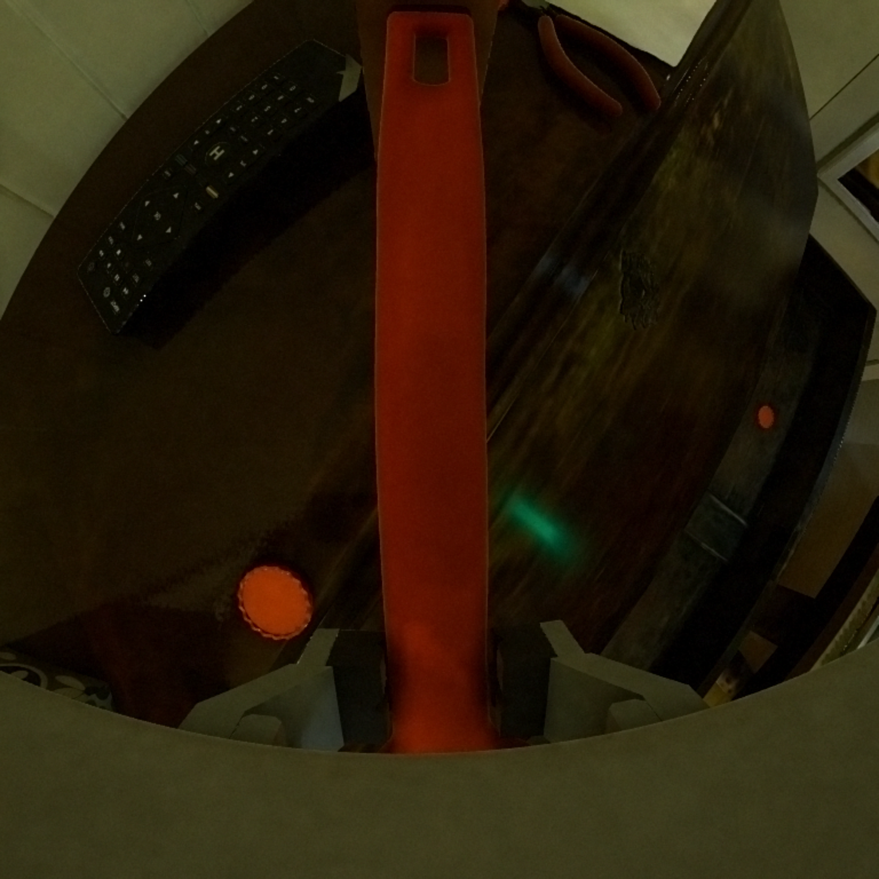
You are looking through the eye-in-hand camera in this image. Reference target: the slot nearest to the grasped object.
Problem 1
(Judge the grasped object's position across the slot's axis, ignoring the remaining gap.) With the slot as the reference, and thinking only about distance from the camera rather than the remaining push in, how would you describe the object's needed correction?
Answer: Further from the camera
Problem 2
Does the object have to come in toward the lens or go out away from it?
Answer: out
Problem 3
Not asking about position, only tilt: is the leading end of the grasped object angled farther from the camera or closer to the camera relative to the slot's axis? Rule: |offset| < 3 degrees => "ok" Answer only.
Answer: ok
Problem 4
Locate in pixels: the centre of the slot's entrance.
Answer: x=429, y=14
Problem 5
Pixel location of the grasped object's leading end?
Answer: x=430, y=17
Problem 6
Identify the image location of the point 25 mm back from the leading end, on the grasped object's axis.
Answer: x=431, y=71
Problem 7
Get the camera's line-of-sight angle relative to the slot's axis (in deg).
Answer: 34
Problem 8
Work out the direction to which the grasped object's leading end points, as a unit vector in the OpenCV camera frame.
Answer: [-0.02, -1.00, 0.01]
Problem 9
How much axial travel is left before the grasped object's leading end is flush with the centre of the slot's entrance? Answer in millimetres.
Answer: 7.7 mm
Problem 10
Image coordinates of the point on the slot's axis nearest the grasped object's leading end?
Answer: x=429, y=28
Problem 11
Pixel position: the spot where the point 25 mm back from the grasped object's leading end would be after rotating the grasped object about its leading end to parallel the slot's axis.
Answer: x=431, y=71
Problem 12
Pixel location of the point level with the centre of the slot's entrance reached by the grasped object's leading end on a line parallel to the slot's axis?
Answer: x=429, y=3
